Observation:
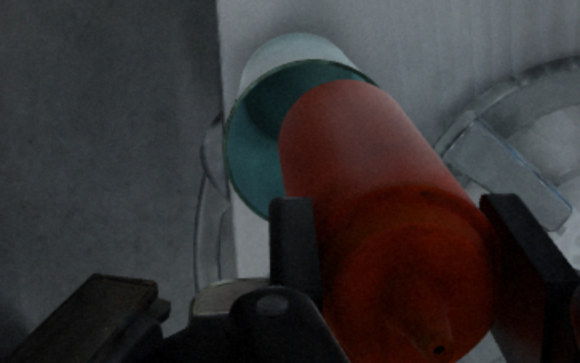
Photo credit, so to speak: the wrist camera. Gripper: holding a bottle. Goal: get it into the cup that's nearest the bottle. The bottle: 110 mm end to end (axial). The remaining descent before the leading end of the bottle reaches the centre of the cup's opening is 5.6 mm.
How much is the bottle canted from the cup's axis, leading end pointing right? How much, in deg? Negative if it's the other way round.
-1

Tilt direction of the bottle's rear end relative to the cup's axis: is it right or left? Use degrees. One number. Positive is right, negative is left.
1

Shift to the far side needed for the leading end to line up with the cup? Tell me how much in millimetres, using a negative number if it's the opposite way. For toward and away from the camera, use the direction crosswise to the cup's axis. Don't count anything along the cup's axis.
0.5

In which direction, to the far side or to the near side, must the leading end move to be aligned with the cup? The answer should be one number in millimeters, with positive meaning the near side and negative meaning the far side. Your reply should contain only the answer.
-0.5
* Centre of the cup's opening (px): (312, 147)
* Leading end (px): (344, 143)
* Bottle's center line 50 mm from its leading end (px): (374, 212)
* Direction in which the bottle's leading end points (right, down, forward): [-0.06, -0.23, 0.97]
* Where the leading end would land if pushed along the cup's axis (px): (341, 137)
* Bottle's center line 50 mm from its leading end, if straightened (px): (369, 212)
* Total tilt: 1 degree
